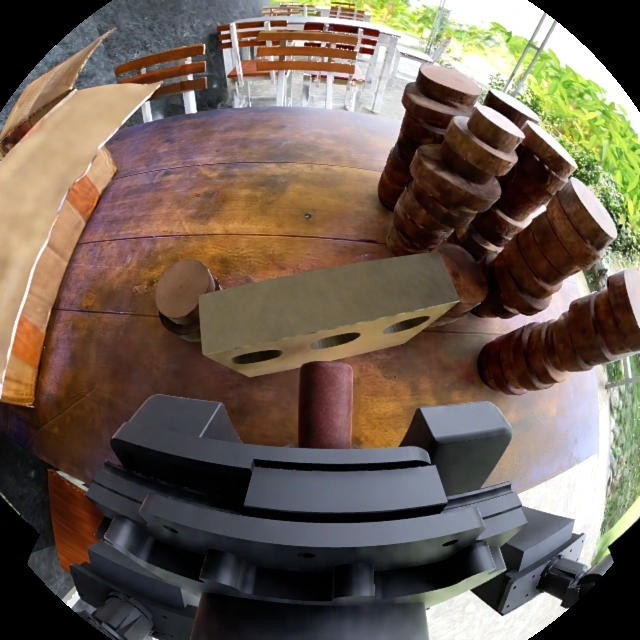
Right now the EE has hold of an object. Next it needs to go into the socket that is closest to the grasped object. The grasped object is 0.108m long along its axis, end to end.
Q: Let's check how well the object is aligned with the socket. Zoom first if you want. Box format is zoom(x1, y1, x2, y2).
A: zoom(260, 320, 440, 500)
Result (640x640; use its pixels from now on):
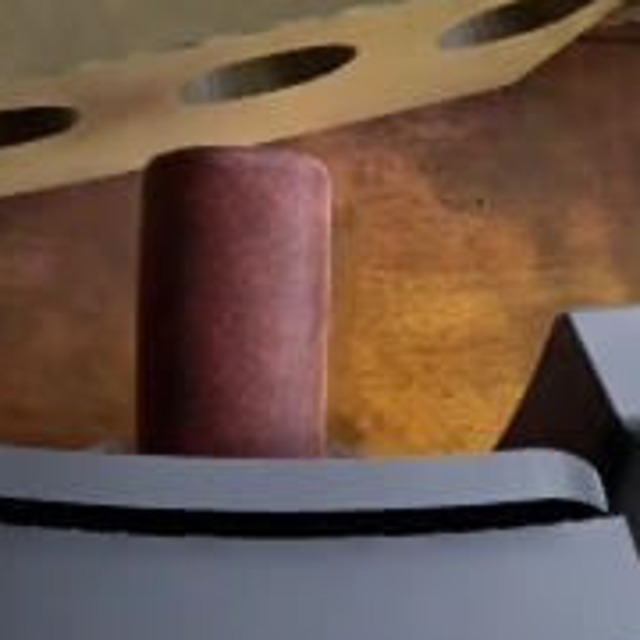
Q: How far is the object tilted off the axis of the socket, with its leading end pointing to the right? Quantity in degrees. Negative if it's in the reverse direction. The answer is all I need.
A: 14
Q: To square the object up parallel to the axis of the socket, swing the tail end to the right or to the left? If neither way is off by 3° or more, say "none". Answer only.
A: Right
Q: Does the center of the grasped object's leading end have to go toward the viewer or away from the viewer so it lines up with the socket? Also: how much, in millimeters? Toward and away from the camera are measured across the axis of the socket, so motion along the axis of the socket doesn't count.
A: Hard to tell from this view: somewhere between 3.0 mm away and 16.0 mm away. A closer look or another angle would help.
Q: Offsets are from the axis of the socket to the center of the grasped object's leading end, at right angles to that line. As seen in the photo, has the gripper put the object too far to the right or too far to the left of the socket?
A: It has put it too far to the left.
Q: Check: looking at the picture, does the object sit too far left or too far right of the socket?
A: Too far left
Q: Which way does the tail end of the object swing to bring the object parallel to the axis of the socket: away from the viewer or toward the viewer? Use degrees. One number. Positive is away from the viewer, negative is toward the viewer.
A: 1
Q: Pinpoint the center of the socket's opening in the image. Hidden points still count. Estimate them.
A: (265, 76)
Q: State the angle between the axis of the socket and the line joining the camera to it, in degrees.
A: 78
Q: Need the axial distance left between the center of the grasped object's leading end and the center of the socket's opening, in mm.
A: 13.9
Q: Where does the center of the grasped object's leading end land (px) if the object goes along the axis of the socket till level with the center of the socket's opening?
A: (216, 77)
